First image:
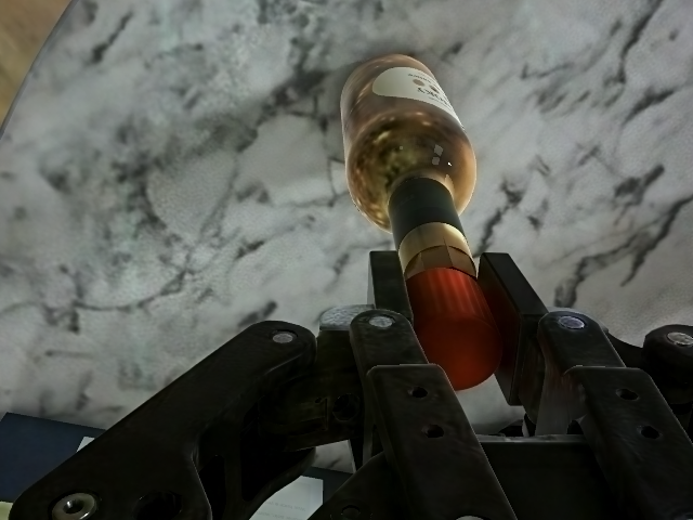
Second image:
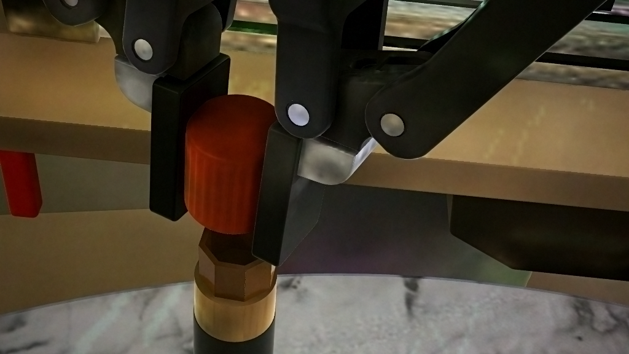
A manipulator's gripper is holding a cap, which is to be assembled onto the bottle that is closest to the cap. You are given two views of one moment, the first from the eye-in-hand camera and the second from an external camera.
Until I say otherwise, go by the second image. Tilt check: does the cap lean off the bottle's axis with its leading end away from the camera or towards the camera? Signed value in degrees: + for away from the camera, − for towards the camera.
3
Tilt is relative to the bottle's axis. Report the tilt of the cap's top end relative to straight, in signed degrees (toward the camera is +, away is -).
+3°
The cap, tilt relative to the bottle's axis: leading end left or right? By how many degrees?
0°
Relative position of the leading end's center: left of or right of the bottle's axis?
Left
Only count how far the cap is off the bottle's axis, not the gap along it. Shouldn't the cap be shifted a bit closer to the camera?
Yes
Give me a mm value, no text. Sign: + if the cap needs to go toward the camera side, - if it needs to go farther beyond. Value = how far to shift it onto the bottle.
5
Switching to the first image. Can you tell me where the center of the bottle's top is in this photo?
[446, 297]
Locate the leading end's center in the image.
[438, 305]
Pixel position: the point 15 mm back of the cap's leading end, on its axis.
[448, 344]
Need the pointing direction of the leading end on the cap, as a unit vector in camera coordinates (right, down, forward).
[-0.04, -0.53, 0.85]
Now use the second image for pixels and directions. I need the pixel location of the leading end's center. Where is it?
[233, 196]
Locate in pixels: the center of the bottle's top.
[238, 239]
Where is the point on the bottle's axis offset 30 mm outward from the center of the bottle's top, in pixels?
[240, 144]
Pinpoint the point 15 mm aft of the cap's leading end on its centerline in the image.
[233, 150]
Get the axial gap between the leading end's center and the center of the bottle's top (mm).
9 mm
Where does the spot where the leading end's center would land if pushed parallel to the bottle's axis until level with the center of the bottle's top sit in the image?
[232, 224]
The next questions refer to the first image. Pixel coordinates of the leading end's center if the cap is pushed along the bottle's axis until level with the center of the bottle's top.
[433, 285]
